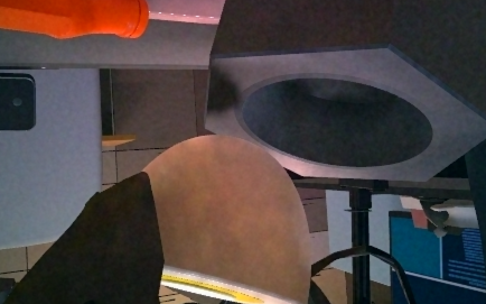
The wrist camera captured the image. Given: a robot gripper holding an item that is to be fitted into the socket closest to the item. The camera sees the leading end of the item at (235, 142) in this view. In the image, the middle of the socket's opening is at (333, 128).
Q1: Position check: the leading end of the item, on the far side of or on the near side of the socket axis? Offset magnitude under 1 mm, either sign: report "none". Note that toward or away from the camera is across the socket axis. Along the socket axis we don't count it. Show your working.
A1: Leading end at (235, 142), socket at (333, 128)
Gap along the axis ≈ 8.1 mm
Pushed straight in, it lands at (243, 108)
Its miss has a component of 3.1 px to the near side
Scale that way ≈ 2.14 px/mm
Offset = 3.1 / 2.14 = 1.4 mm
Answer: near side
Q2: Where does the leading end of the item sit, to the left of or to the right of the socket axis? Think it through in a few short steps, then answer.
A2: Leading end at (235, 142), socket at (333, 128)
Gap along the axis ≈ 8.1 mm
Pushed straight in, it lands at (243, 108)
Its miss has a component of 92.7 px left
Scale that way ≈ 4.77 px/mm
Offset = 92.7 / 4.77 = 19.4 mm
Answer: left
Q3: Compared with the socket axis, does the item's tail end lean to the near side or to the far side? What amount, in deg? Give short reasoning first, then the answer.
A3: If it were straight, the item would be seen about 67° from end-on
It's seen about 70° from end-on
Its tail end leans 70 - 67 = 3° to the far side, so its leading end points to the near side
Answer: far side, 3 deg
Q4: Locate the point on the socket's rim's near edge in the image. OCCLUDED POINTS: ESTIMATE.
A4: (352, 81)
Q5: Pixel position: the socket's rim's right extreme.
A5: (427, 147)
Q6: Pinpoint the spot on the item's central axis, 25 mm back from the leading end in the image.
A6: (204, 265)
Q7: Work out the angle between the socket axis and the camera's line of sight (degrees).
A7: 64 deg
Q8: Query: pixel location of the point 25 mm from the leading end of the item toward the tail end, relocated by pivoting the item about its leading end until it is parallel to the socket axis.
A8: (205, 265)
